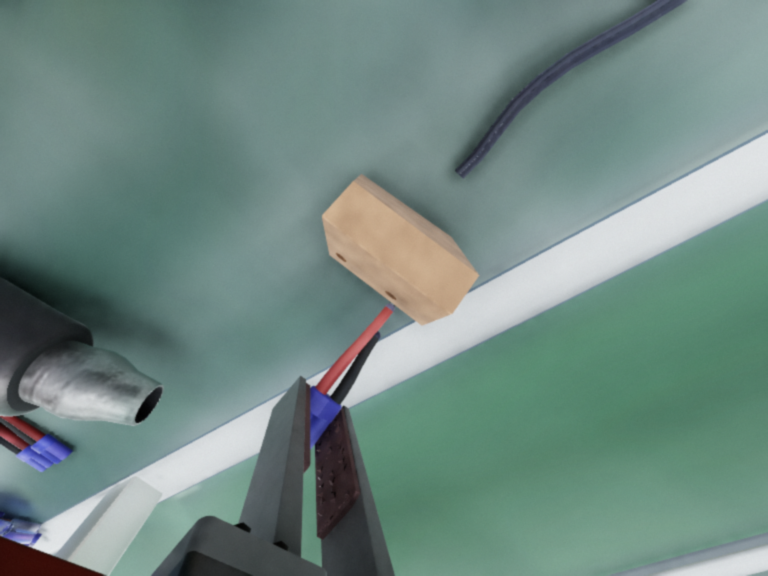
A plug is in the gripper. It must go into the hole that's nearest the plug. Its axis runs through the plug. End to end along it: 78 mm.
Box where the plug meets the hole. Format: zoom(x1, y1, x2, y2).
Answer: zoom(330, 250, 430, 350)
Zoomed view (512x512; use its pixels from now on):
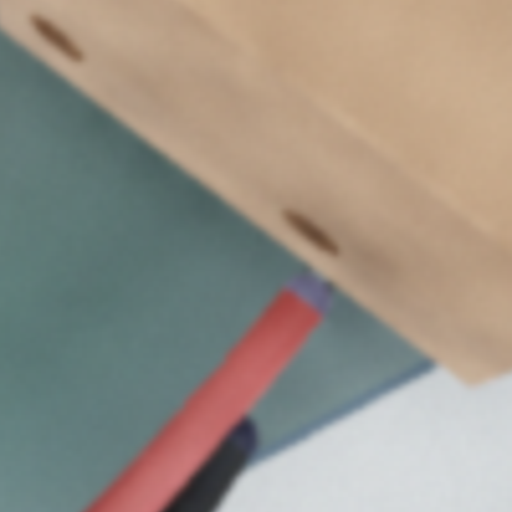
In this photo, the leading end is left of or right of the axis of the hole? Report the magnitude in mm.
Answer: right, 3.7 mm
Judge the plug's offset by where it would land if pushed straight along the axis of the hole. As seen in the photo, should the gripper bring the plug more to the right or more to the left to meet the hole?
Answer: It should bring it more to the left.
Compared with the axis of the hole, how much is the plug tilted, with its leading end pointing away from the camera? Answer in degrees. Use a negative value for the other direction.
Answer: -1.3
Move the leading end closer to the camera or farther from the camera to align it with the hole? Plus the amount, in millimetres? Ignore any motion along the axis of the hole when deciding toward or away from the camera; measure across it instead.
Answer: Hard to tell from this view: somewhere between 3.0 mm closer and 8.0 mm farther. A closer look or another angle would help.
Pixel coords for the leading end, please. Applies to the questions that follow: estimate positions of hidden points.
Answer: [320, 280]
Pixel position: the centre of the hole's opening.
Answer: [310, 232]
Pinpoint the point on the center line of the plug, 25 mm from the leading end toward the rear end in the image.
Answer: [167, 485]
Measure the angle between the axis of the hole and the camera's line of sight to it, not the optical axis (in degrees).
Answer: 76.7 degrees
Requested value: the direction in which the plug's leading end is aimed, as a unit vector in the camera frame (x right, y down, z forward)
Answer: [0.59, -0.78, 0.21]
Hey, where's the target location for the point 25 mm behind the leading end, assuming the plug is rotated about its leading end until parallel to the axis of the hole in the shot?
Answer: [166, 483]
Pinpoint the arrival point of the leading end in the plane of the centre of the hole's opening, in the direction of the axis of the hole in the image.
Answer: [344, 248]
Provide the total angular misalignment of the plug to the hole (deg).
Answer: 1.4 degrees
